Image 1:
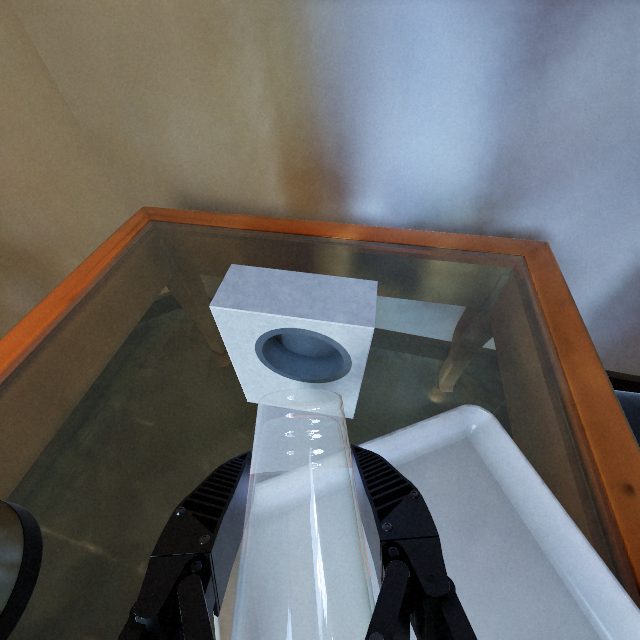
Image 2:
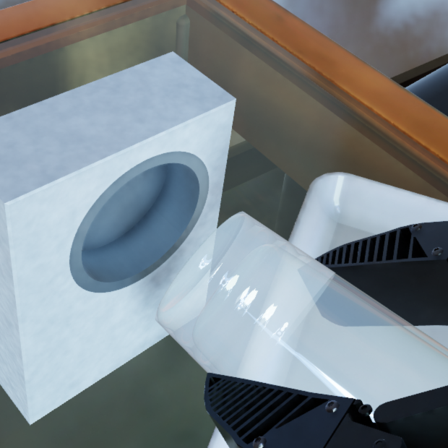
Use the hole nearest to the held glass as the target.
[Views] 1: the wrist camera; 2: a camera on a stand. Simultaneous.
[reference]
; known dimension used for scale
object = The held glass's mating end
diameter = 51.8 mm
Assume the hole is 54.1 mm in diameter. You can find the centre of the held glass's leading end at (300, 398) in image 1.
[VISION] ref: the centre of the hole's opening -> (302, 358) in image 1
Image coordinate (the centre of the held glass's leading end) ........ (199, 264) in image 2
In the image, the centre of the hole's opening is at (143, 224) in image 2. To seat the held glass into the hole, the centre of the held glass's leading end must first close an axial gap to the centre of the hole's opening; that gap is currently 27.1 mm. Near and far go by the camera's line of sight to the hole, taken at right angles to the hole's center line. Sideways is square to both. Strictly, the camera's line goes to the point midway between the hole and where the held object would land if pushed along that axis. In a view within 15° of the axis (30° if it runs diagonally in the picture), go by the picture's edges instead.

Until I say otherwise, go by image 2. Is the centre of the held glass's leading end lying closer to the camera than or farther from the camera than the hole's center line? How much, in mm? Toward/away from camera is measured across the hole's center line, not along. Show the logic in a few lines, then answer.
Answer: Image 2: leading end at (199, 264), hole at (143, 224)
Image 1: leading end at (300, 398), hole at (302, 358)
Let g be the gap along the axis, d the offset away from image 2's camera, and s the offset downward in image 2
s ≈ -3.4 mm
In image 2 it looks 24.2 mm out along the axis: 0.85 g + 0.53 d = 24.2
In image 1 it looks 4.2 mm across the axis (right is positive): 0.65 d - 0.76 s = 4.2
Solving: g = 26.9 mm, d = 2.5 mm
So: farther, 2.5 mm
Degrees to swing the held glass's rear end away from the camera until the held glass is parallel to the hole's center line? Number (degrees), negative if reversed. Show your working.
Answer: If it were straight, the held glass would be seen about 63° from end-on
It's seen about 80° from end-on
Its rear end leans 80 - 63 = 17° farther from the camera, so its leading end points closer to the camera
So: -17
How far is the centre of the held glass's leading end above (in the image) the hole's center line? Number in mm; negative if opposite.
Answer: 3.4
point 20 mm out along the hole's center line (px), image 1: (296, 386)
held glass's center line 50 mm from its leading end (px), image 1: (302, 494)
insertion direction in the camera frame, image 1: [0.16, -0.76, 0.63]
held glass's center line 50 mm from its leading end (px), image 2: (311, 357)
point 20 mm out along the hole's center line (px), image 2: (177, 257)
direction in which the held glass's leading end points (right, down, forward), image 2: [-0.77, -0.59, 0.23]
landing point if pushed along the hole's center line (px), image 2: (152, 220)
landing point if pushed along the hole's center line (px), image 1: (309, 359)
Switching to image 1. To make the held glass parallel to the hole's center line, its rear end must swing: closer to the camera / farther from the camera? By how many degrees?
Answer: closer, 10°
